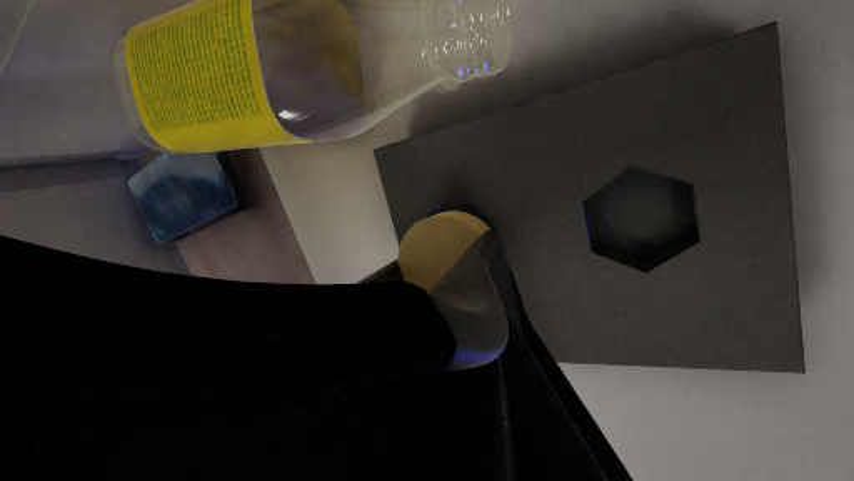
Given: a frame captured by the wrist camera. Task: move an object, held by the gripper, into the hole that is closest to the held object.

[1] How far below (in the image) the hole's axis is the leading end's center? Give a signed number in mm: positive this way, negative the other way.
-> +0.1
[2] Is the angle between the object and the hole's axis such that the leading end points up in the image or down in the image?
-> down
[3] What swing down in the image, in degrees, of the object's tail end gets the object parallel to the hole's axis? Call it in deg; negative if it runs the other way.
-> +7
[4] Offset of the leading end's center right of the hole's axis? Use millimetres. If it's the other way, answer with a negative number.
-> +4.3
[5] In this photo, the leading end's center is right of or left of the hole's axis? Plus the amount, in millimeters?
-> 4.3 mm right
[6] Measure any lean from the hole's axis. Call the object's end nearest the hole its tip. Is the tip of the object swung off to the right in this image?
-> No.
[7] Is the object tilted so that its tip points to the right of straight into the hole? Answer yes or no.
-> no
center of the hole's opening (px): (458, 244)
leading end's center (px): (455, 256)
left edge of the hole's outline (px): (419, 238)
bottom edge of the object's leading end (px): (452, 299)
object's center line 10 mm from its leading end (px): (445, 263)
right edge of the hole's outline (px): (500, 251)
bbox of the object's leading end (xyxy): [413, 210, 500, 300]
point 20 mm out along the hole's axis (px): (433, 261)
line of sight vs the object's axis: 21°
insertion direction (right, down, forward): [0.47, -0.28, 0.84]
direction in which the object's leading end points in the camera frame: [0.36, -0.18, 0.91]
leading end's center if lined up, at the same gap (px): (443, 254)
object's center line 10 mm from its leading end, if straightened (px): (442, 266)
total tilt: 10°
